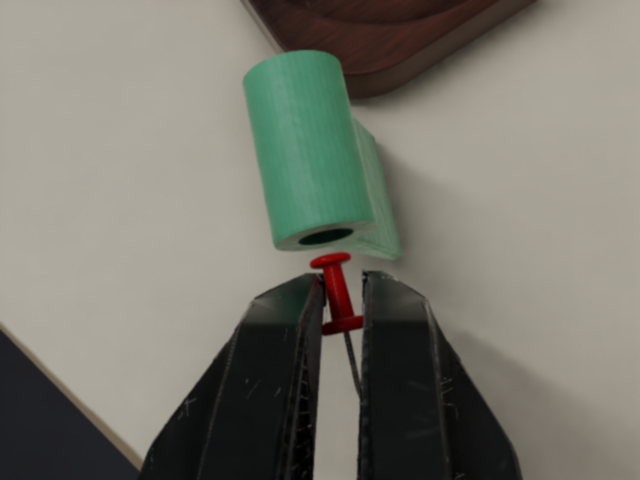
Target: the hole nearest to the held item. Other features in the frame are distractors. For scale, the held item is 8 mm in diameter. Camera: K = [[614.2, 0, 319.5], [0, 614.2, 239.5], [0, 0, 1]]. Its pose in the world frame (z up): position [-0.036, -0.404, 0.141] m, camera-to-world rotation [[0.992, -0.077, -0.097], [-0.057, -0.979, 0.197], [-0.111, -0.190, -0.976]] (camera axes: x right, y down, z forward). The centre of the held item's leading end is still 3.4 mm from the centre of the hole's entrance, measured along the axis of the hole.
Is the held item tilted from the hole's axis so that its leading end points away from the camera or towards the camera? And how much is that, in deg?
4 deg towards

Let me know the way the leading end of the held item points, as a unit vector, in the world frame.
[-0.15, 0.99, 0.06]

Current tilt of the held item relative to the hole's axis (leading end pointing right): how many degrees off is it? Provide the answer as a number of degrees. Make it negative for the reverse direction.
0

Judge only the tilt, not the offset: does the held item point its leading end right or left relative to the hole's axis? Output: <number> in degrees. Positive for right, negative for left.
0

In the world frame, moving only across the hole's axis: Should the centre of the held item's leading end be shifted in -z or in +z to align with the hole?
-z

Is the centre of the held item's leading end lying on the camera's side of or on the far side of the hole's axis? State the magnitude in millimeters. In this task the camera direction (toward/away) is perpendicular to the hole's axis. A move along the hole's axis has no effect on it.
2.3 mm to the camera's side

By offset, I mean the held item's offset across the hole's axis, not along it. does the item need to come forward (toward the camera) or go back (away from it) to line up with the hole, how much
back, 2.3 mm
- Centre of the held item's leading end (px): (329, 254)
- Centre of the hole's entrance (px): (326, 237)
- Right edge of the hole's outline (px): (353, 231)
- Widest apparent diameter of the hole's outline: 56 px
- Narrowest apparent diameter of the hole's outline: 12 px
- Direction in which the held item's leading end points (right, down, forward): [-0.21, -0.97, 0.15]
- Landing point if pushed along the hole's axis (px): (324, 234)
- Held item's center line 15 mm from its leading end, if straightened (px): (348, 345)
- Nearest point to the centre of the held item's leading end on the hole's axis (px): (330, 256)
